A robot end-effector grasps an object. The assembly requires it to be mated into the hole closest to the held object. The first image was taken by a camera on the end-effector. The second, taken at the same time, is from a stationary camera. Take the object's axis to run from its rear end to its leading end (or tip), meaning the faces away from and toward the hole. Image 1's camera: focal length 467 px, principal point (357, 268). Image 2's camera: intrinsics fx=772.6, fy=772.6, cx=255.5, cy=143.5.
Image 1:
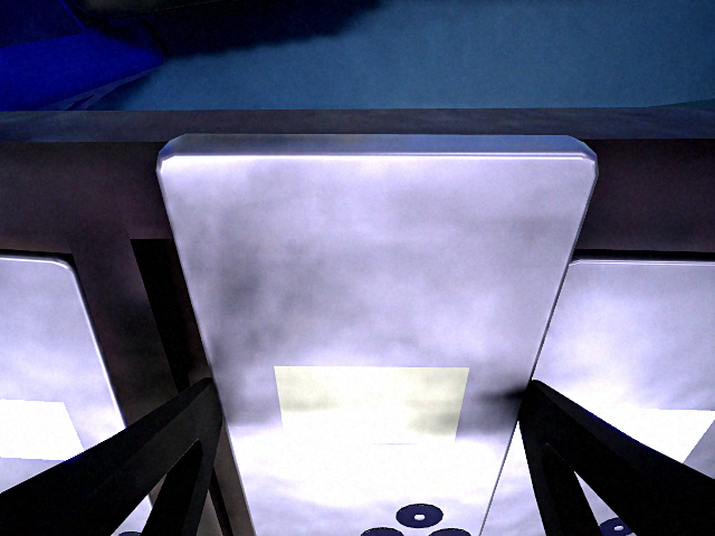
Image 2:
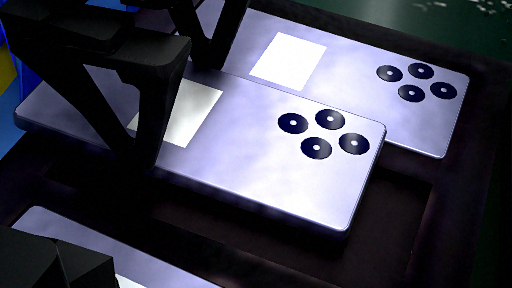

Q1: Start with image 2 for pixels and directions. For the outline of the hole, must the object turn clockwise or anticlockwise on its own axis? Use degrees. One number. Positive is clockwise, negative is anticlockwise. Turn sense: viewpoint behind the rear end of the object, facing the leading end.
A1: 1
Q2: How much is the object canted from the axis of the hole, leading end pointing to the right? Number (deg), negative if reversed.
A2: -1
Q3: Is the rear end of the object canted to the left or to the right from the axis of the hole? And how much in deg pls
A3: Right, 1°
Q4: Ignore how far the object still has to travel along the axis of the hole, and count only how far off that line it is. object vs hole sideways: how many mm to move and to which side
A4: 20.3 mm, right
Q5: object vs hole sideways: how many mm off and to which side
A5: 20.3 mm, left
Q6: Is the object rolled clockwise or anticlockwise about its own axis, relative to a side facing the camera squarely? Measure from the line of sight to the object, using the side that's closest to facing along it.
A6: Clockwise
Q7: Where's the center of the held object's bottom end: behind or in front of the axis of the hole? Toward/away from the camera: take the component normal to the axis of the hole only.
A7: Behind
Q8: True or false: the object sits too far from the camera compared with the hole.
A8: True
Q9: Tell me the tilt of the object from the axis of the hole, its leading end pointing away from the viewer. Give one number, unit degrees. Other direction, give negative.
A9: 0
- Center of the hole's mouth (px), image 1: (316, 454)
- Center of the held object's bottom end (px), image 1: (369, 415)
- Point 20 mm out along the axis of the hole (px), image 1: (310, 518)
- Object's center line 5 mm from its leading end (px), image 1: (369, 430)
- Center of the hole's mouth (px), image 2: (243, 180)
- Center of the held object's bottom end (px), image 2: (203, 132)
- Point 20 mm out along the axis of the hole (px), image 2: (247, 148)
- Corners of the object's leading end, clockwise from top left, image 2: (92, 41), (385, 136), (343, 246), (10, 126)
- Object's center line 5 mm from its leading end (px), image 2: (204, 124)
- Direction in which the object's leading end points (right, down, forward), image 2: [-0.11, 0.72, 0.68]
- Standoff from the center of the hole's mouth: 5.2 mm
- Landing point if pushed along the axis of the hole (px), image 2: (203, 140)
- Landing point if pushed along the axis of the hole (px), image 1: (368, 399)
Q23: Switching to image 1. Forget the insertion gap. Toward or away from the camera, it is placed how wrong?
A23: Too much toward the camera
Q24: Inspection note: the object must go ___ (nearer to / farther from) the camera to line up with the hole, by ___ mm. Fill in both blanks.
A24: Farther from, 27.7 mm
